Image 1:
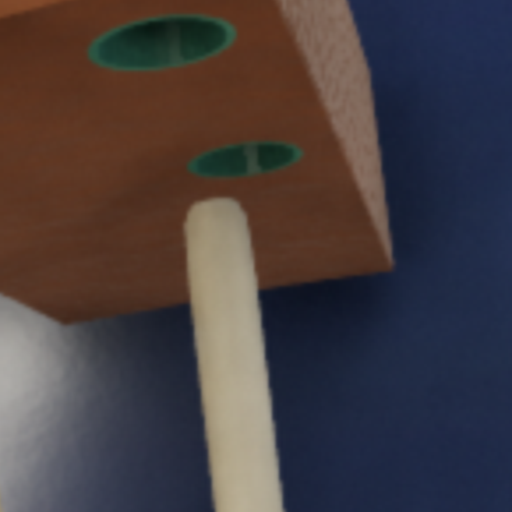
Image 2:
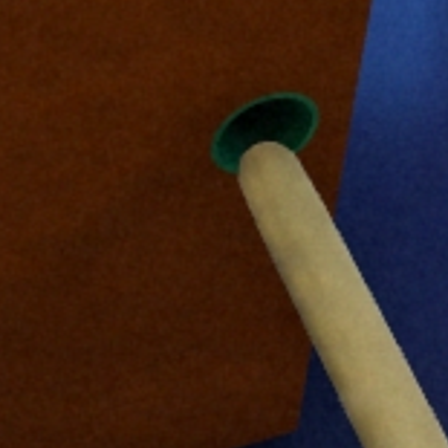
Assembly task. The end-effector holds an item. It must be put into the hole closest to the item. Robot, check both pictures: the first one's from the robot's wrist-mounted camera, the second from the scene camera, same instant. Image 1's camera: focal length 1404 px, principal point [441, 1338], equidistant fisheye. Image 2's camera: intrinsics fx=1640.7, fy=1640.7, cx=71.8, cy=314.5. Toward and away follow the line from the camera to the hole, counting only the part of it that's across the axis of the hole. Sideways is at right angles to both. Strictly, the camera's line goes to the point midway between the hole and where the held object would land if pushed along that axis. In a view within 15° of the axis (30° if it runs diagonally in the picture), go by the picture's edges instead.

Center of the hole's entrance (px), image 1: [245, 160]
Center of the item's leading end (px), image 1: [213, 205]
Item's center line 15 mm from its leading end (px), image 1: [235, 392]
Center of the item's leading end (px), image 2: [261, 157]
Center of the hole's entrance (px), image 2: [265, 134]
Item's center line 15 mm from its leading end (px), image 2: [344, 324]
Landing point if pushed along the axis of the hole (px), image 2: [239, 114]
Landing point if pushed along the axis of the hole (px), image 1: [207, 154]

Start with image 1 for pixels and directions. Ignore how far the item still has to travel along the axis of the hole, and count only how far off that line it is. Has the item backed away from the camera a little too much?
No

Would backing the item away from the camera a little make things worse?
No

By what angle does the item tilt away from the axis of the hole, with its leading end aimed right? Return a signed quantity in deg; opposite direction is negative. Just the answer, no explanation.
1

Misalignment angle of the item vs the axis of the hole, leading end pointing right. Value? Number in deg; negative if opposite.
1

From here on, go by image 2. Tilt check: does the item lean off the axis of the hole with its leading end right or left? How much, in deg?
0 deg
